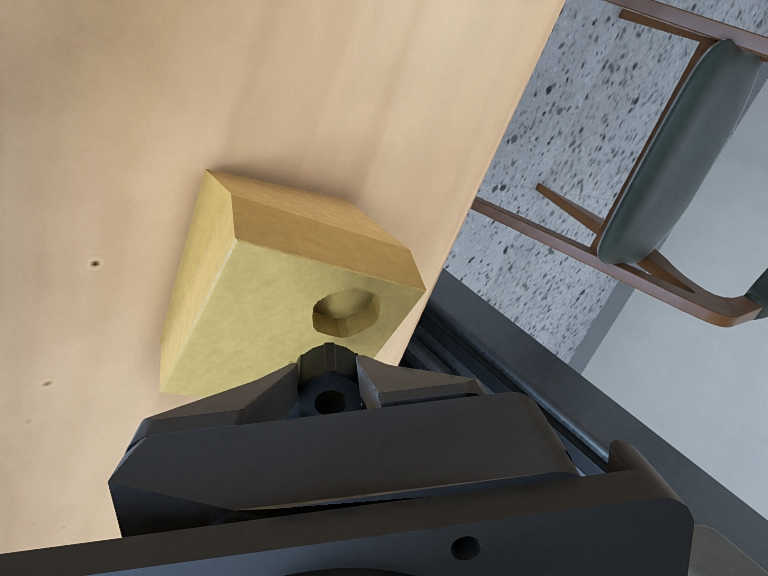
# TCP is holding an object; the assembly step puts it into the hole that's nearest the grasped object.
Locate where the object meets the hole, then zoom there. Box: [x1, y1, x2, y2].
[230, 240, 440, 450]
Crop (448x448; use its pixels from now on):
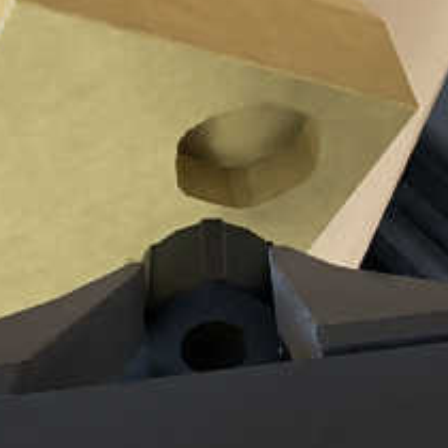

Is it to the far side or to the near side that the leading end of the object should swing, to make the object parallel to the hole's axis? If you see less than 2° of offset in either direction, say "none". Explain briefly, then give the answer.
Leading end at [211, 275]
10 mm back along its center line: [213, 320]
If it were straight, that would be at [223, 331]
The difference has a component of 11.4 px to the near side
At about 4.18 px/mm, that's 11.4 / 4.18 = 2.7 mm
Its back end leans asin(2.7 / 10) = 16° that way, so its leading end points to the far side
Answer: near side

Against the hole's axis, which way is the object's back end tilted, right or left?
left

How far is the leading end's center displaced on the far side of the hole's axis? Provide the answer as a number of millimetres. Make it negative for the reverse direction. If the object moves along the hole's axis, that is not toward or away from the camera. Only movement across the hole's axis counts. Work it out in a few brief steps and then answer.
Leading end at [211, 275], hole at [248, 156]
Gap along the axis ≈ 20.2 mm
Pushed straight in, it lands at [189, 173]
Its miss has a component of 3.0 px to the far side
Scale that way ≈ 4.29 px/mm
Offset = 3.0 / 4.29 = 0.7 mm
Answer: 0.7
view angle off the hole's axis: 48°
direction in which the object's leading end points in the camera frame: [-0.11, -0.49, 0.86]
